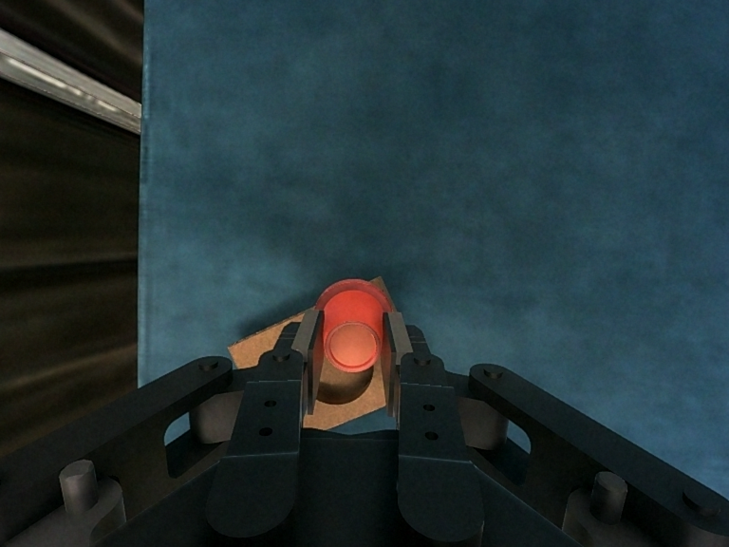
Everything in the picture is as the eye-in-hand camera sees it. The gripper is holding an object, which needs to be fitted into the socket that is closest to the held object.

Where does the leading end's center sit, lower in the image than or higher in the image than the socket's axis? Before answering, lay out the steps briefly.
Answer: Leading end at (353,316), socket at (334,365)
Gap along the axis ≈ 6.3 mm
Pushed straight in, it lands at (355,313)
Its miss has a component of 52.7 px toward the top of the picture
Scale that way ≈ 2.22 px/mm
Offset = 52.7 / 2.22 = 23.7 mm
So: higher

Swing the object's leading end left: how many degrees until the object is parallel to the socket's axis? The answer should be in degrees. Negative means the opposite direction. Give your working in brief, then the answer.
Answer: Leading end at (353,316)
30 mm back along its center line: (352,346)
If it were straight, that would be at (340,330)
The difference has a component of 11.7 px right
At about 2.78 px/mm, that's 11.7 / 2.78 = 4.2 mm
Its back end leans asin(4.2 / 30) = 8° that way, so its leading end points left
So: -8

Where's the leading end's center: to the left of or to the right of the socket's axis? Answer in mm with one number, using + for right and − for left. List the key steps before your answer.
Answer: Leading end at (353,316), socket at (334,365)
Gap along the axis ≈ 6.3 mm
Pushed straight in, it lands at (355,313)
Its miss has a component of 21.7 px right
Scale that way ≈ 2.22 px/mm
Offset = 21.7 / 2.22 = 9.8 mm
So: 9.8

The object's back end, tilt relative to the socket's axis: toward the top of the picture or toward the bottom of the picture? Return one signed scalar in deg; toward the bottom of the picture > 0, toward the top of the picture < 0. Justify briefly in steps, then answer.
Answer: Leading end at (353,316)
30 mm back along its center line: (352,346)
If it were straight, that would be at (340,330)
The difference has a component of 15.5 px toward the bottom of the picture
At about 2.78 px/mm, that's 15.5 / 2.78 = 5.6 mm
Its back end leans asin(5.6 / 30) = 11° that way, so its leading end points toward the top of the picture
So: 11

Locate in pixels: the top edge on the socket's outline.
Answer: (333,326)

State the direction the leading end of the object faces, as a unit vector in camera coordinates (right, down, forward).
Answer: [-0.02, -0.25, 0.97]
